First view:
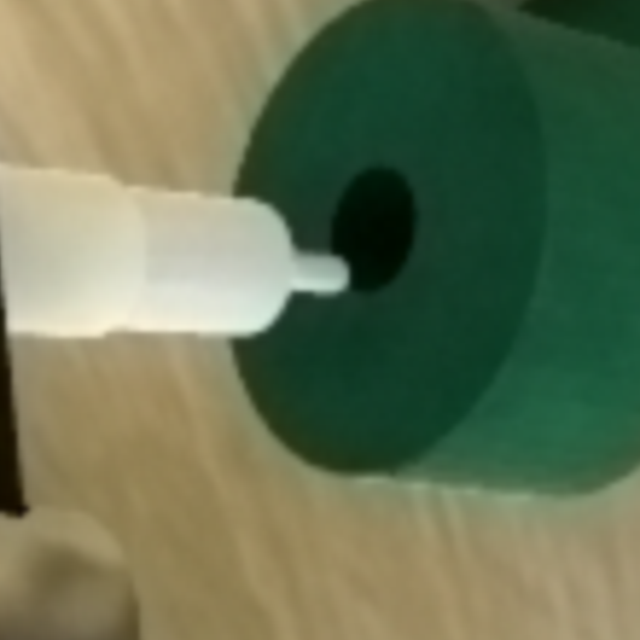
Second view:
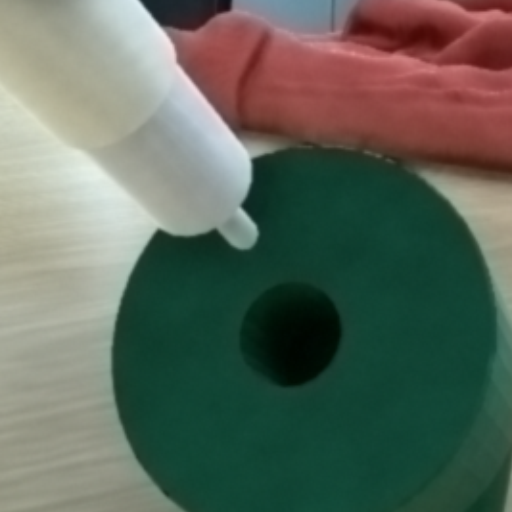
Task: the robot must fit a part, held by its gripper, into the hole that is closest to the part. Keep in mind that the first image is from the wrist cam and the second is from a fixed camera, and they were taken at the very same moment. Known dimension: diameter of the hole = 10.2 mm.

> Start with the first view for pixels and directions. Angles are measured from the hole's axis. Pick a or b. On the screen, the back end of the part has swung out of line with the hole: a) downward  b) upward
a

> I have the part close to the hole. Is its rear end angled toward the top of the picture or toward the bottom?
Bottom

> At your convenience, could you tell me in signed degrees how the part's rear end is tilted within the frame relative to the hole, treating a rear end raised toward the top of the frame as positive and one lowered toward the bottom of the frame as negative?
-4°

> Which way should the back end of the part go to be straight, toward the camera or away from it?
Away from the camera, by 7°.

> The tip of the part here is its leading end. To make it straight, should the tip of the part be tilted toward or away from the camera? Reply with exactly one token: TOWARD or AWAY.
TOWARD

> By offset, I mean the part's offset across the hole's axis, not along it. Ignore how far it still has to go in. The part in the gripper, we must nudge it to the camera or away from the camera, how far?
Away from the camera, 6 mm.

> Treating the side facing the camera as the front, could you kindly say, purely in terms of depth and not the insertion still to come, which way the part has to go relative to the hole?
Toward the back

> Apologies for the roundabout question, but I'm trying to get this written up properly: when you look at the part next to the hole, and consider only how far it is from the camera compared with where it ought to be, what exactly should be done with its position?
Move it farther from the camera

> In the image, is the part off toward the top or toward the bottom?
Bottom

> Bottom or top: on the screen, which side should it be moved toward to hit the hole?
top

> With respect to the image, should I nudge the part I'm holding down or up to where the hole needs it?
up
